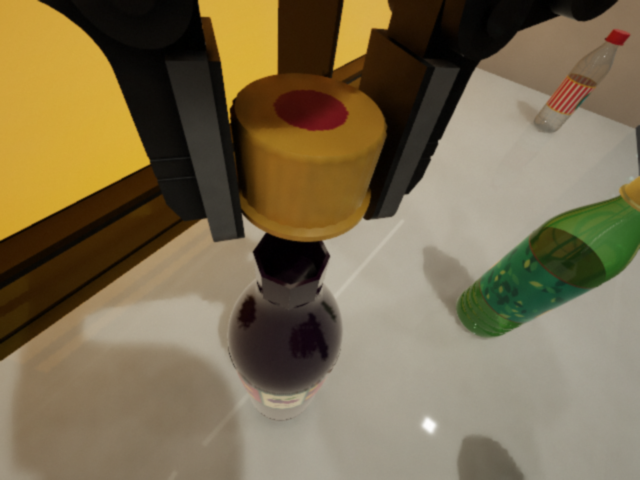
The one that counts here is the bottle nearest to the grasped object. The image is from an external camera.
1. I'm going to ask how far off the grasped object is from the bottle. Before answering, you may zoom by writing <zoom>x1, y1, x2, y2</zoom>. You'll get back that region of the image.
<zoom>110, 70, 460, 420</zoom>
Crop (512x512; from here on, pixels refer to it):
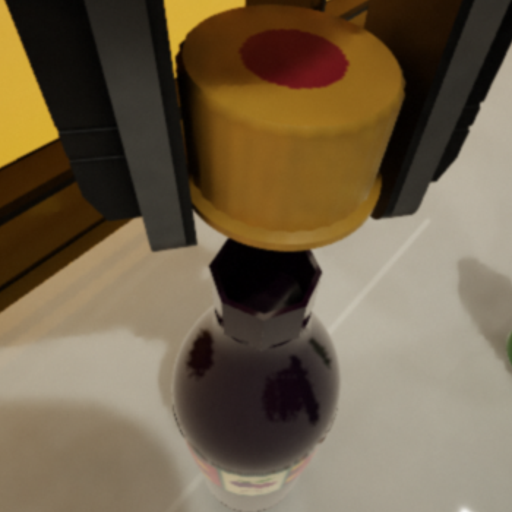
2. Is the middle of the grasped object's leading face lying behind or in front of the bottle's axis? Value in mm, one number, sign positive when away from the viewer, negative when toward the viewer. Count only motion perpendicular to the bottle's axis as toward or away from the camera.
-2.2
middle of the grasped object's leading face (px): (282, 170)
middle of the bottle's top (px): (266, 268)
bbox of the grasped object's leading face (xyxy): [179, 110, 378, 251]
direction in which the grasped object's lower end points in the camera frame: [-0.13, 0.59, 0.80]
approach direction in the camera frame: [-0.13, 0.59, 0.79]
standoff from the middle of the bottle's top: 32.9 mm
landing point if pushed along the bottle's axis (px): (270, 277)
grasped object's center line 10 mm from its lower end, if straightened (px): (287, 120)
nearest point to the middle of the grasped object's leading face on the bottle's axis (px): (276, 161)
